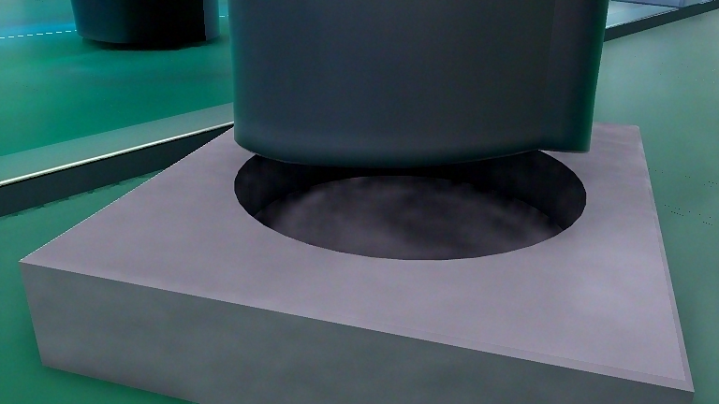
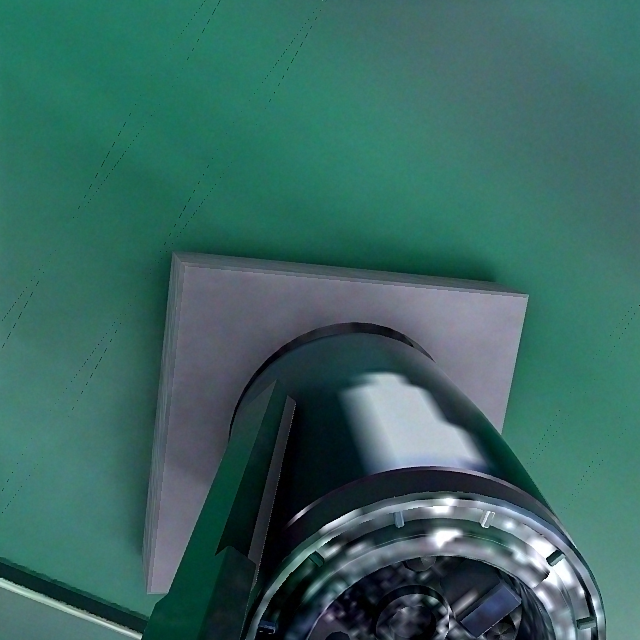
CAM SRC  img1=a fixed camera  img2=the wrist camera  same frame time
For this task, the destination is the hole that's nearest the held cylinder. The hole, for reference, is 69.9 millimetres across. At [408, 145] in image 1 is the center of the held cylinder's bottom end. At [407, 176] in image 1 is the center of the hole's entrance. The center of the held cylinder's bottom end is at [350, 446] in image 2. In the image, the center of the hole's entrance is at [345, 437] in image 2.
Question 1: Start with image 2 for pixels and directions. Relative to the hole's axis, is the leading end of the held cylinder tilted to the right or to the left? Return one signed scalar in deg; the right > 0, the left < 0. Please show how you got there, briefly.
Leading end at [350, 446]
50 mm back along its center line: [382, 540]
If it were straight, that would be at [422, 532]
The difference has a component of 38.7 px to the left
At about 4.16 px/mm, that's 38.7 / 4.16 = 9.3 mm
Its rear end leans asin(9.3 / 50) = 11° that way, so its leading end points to the right
So: 11
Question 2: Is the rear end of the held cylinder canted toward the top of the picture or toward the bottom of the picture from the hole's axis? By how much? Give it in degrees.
Down, 1°
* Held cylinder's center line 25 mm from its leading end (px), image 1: [413, 16]
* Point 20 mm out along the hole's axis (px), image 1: [411, 79]
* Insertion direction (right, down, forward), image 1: [-0.01, 0.91, 0.41]
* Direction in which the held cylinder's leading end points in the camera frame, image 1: [-0.02, 0.97, 0.24]
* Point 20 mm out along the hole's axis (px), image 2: [369, 465]
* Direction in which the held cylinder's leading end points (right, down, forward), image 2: [-0.11, -0.26, 0.96]
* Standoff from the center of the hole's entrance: 6.5 mm
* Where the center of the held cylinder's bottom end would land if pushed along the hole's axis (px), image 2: [343, 438]
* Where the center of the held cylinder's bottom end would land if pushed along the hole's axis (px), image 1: [407, 174]
